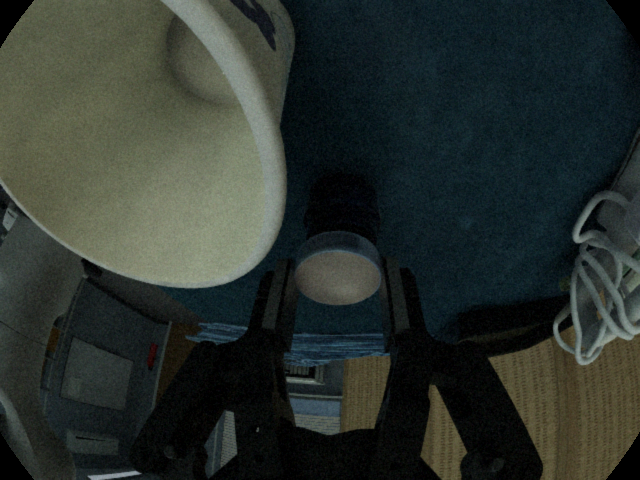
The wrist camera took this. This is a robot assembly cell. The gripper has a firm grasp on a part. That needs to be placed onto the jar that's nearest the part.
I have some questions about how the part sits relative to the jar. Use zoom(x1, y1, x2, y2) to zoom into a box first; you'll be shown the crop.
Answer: zoom(260, 160, 400, 300)
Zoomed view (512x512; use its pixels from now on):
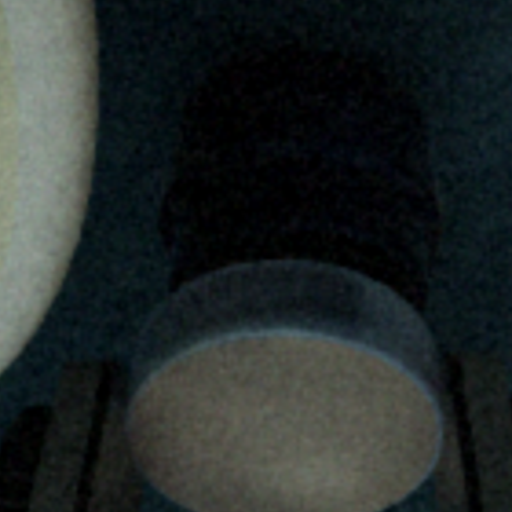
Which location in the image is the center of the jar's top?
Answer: (298, 302)
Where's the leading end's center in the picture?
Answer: (285, 373)
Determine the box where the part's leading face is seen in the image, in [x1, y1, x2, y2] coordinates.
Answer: [134, 258, 436, 464]
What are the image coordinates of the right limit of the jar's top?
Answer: (428, 305)
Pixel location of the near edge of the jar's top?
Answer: (301, 218)
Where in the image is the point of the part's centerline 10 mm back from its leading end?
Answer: (284, 432)
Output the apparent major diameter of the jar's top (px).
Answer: 259
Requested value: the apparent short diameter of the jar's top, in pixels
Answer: 148
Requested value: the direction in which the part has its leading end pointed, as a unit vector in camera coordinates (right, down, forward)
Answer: [0.06, -0.68, 0.73]
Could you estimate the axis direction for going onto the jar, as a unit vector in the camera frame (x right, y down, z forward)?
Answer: [0.06, -0.82, 0.57]
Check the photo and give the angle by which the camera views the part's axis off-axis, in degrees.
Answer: 48
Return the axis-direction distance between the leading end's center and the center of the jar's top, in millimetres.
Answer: 11.4
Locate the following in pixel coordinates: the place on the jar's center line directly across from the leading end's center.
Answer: (297, 373)
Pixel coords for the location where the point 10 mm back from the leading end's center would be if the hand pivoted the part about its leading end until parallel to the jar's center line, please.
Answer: (283, 442)
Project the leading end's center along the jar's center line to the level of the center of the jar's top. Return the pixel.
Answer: (287, 302)
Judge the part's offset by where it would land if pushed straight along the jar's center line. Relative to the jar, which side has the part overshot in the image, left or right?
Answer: Left
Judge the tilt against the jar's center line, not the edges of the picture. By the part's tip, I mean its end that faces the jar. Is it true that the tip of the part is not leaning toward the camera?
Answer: Yes
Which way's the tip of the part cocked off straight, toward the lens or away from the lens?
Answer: Away
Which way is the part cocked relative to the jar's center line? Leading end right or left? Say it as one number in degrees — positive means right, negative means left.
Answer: -1
